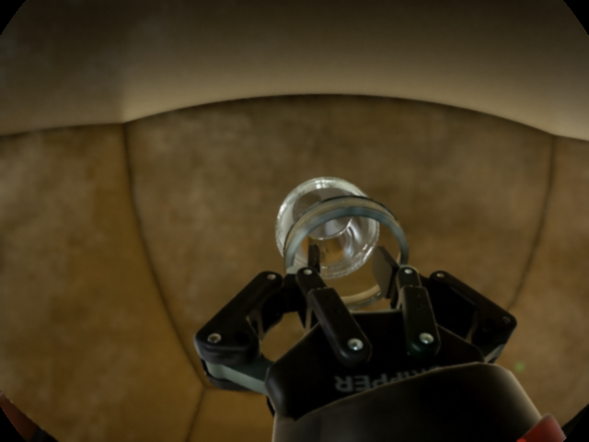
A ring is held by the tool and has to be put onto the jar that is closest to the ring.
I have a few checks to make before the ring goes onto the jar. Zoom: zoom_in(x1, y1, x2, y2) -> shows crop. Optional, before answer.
zoom_in(210, 110, 450, 350)
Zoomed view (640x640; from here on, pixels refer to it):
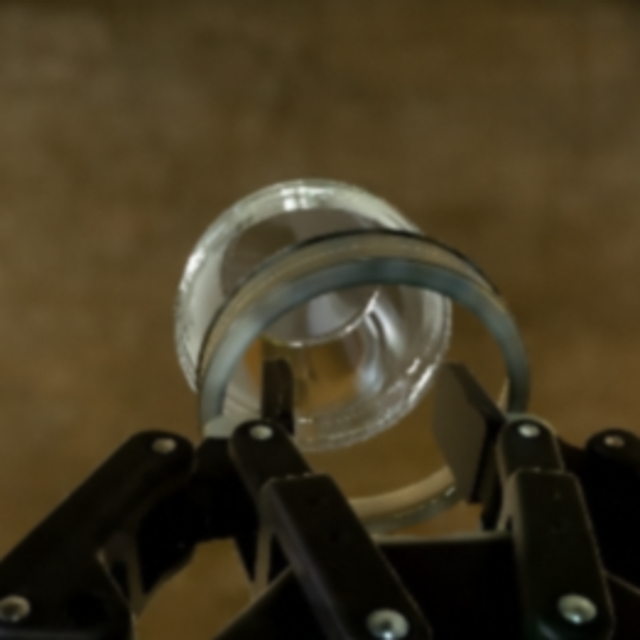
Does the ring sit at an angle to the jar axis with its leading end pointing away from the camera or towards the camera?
Towards
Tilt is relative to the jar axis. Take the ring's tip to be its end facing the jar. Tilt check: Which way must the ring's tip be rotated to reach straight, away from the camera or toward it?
The tip must be rotated 4° away from the camera.
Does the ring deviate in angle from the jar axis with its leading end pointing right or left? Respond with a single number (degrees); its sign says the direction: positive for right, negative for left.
1
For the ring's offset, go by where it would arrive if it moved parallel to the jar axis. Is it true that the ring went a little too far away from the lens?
Yes
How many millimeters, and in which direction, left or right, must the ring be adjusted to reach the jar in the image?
8 mm, left
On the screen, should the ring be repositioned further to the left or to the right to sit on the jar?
It should be repositioned further to the left.
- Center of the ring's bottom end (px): x=360, y=382
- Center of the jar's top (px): x=317, y=335
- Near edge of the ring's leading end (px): x=319, y=233
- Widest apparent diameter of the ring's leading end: 322 px
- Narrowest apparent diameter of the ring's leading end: 270 px
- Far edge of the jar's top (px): x=348, y=446
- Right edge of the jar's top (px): x=450, y=296
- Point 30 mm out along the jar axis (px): x=328, y=383
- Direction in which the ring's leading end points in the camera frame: [0.04, -0.42, 0.91]
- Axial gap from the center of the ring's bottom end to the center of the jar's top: 21 mm
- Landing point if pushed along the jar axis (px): x=349, y=348
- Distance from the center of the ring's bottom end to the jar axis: 11 mm
